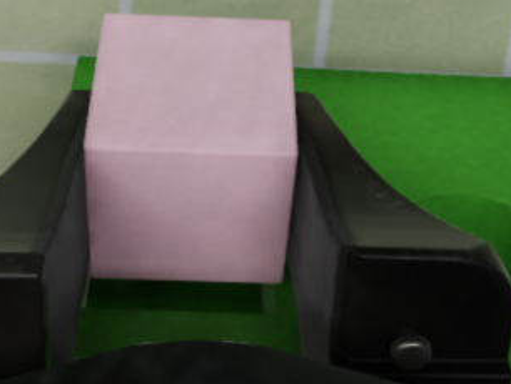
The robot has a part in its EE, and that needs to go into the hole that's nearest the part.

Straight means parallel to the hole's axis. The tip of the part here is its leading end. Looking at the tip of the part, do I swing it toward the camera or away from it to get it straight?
Toward
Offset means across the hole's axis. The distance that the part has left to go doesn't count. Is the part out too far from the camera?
Yes
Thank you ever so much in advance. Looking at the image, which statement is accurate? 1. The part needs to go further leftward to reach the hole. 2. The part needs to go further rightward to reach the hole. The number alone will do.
1
